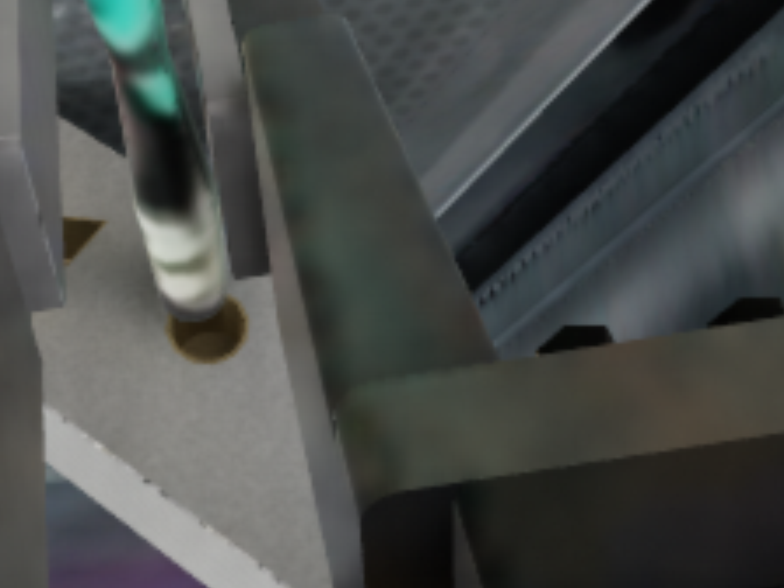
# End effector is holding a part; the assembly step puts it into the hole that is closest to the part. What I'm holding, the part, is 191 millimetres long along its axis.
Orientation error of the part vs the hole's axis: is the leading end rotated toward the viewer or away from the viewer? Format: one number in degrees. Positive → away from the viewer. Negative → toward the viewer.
2

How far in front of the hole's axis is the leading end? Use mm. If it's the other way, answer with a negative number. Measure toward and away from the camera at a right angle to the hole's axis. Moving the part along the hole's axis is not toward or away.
-3.4

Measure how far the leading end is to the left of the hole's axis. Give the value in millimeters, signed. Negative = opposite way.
1.7

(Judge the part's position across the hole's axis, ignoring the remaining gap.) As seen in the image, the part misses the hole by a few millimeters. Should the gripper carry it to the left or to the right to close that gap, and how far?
To the right, 1.7 mm

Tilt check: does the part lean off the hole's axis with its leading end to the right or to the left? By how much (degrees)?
Right, 1°
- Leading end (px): (193, 291)
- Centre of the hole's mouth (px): (207, 325)
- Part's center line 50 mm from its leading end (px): (167, 123)
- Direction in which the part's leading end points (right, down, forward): [0.10, 0.50, 0.86]
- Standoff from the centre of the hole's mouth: 5.9 mm
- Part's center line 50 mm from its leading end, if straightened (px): (174, 112)
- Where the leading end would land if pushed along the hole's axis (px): (194, 307)
